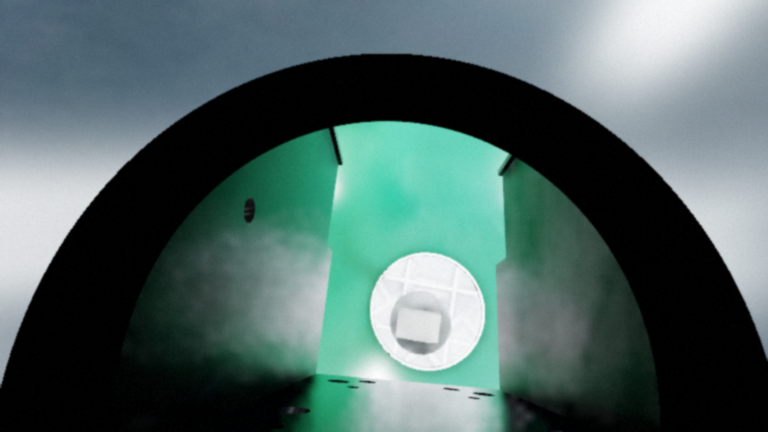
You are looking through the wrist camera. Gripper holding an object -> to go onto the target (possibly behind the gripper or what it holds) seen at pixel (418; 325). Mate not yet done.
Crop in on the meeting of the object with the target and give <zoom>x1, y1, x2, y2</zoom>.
<zoom>280, 152, 560, 432</zoom>
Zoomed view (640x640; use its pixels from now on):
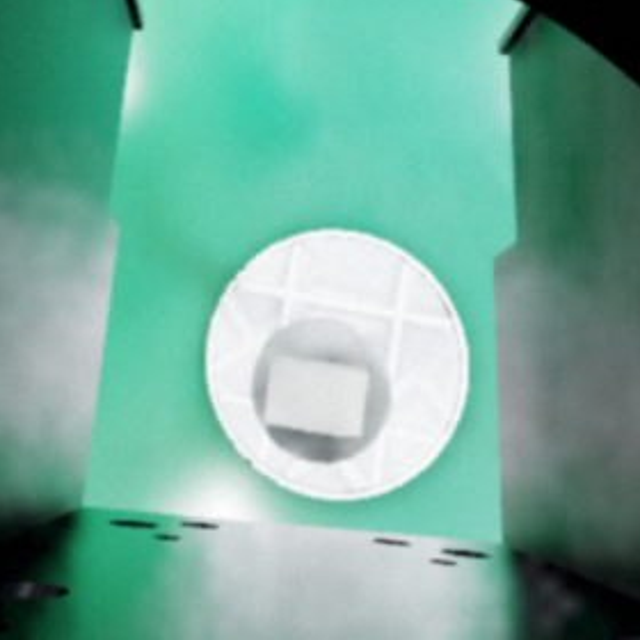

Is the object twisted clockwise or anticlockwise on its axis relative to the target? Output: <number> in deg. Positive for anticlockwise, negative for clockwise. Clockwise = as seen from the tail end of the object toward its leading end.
6

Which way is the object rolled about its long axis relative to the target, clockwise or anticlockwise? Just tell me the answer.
anticlockwise

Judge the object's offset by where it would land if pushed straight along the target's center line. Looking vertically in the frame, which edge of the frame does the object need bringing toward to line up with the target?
The bottom edge

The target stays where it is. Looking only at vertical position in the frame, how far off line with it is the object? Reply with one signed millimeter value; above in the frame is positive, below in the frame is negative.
+5 mm

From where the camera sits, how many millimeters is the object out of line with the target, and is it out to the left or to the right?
2 mm, to the left

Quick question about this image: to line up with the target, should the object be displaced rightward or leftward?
It should be displaced rightward.

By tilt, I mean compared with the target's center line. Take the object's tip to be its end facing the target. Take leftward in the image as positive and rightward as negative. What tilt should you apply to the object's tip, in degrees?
-6°

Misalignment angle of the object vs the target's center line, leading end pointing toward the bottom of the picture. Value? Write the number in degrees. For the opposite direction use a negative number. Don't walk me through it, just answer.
8

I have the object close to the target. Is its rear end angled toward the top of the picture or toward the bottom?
Top

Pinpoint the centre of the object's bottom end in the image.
(297, 383)

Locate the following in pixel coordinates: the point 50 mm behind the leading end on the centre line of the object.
(335, 346)

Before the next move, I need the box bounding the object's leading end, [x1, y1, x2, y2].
[65, 228, 517, 560]

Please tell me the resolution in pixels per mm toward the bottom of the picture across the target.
5.6

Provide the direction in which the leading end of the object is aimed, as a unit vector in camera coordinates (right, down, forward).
[0.01, 0.35, 0.94]

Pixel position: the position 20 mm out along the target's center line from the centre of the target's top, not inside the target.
(313, 409)

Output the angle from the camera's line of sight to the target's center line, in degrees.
5°

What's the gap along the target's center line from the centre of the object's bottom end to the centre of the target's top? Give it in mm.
Can't tell exactly when looking along the axis: probably 20 to 36 mm. A side view would settle it.

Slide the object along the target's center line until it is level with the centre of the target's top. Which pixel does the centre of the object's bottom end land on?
(303, 369)
